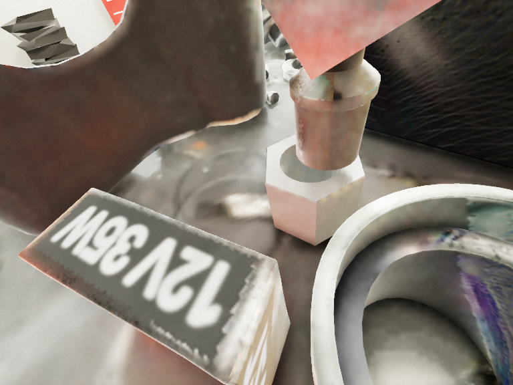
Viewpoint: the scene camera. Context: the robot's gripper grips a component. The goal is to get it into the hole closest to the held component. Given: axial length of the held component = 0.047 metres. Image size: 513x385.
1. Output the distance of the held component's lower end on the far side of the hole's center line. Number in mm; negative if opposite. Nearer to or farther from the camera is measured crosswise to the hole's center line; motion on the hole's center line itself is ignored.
-6.7

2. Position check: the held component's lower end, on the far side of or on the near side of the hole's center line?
near side

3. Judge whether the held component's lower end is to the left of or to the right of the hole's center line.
right

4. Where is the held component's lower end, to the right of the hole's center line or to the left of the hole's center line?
right

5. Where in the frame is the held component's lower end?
[326, 150]

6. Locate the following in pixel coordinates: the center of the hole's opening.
[310, 159]

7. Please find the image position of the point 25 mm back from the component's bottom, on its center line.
[333, 71]

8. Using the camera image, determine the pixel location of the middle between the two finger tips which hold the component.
[390, 11]

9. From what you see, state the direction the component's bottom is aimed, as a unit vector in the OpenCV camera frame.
[0.15, 0.65, 0.74]

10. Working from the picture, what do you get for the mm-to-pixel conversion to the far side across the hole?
1.8

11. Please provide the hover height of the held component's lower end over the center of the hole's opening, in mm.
10.7 mm

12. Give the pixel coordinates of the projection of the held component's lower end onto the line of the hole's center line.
[310, 137]

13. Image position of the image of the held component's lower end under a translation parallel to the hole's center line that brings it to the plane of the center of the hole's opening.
[324, 172]

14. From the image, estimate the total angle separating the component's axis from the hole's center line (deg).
2.2 degrees
